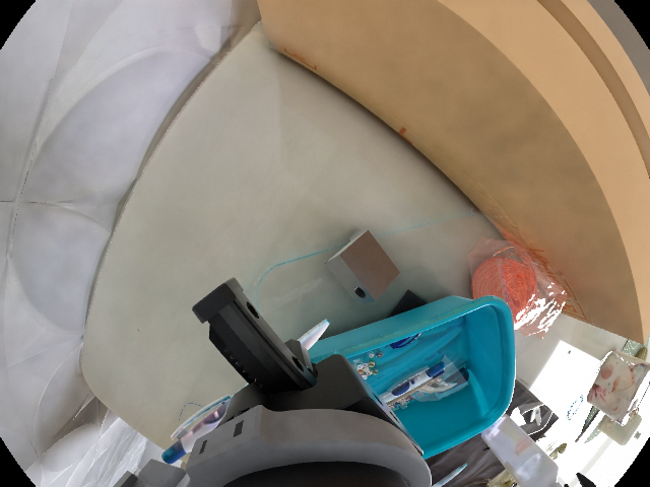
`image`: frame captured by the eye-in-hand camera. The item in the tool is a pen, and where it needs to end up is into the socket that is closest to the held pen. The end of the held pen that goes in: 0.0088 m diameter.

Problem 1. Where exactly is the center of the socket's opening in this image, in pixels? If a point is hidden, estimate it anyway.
(359, 292)
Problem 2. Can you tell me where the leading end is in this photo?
(328, 320)
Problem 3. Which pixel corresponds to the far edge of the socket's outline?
(357, 295)
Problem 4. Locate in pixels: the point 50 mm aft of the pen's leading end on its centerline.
(271, 373)
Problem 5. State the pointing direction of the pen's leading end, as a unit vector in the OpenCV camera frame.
[0.68, -0.54, 0.50]
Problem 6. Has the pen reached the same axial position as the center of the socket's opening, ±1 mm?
No
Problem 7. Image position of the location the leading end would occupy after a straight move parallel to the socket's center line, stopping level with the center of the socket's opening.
(356, 292)
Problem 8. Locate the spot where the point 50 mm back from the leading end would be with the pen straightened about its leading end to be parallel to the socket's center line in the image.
(271, 373)
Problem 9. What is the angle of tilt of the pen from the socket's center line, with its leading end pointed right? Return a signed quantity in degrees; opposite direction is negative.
0
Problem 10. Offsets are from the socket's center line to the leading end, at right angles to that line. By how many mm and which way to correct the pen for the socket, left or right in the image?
1.6 mm right
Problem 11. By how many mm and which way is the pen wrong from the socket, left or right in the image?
1.6 mm left
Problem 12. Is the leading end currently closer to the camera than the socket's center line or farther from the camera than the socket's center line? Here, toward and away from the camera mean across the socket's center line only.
Farther
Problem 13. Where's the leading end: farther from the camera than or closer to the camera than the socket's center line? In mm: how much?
Farther, 3.3 mm
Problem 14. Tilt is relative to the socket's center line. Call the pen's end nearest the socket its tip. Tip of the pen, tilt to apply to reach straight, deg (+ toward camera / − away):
-2°
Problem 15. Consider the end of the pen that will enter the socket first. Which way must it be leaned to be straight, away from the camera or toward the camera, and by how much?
Away from the camera, 2°
